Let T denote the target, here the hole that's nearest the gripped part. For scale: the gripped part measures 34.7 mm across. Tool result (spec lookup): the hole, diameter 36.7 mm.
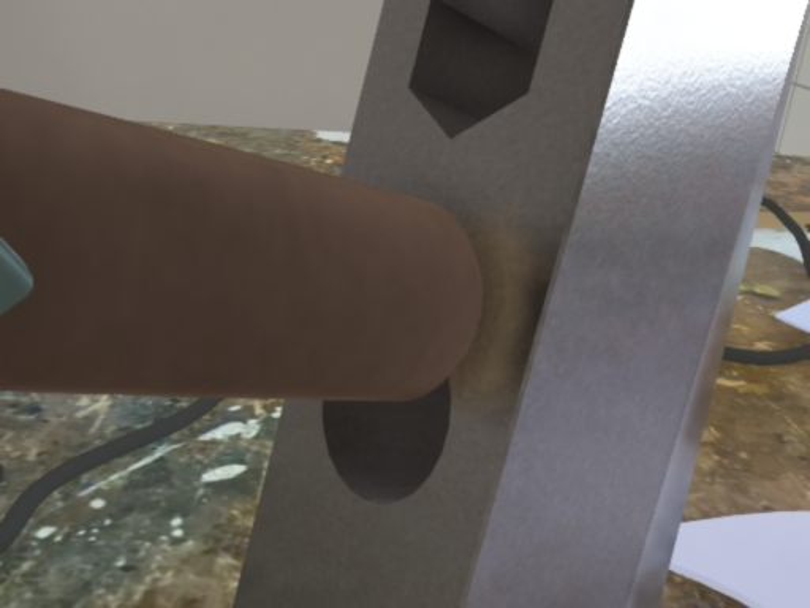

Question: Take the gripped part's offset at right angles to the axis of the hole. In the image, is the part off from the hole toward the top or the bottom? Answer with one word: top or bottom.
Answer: top
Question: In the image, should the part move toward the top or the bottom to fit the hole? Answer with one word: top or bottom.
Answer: bottom
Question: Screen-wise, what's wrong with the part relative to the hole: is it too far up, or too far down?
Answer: It's too far up on the screen.
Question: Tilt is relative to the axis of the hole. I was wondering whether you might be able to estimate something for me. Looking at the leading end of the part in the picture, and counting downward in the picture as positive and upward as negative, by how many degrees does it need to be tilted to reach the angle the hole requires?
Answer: +1.6°
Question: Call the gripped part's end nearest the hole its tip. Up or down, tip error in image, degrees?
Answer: Up 1.6°
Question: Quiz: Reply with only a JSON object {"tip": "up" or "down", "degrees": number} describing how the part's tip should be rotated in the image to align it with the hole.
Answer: {"tip": "down", "degrees": 1.6}
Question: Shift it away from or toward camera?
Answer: Away
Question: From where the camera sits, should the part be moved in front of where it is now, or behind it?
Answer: behind
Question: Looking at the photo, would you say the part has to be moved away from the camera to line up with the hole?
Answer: Yes
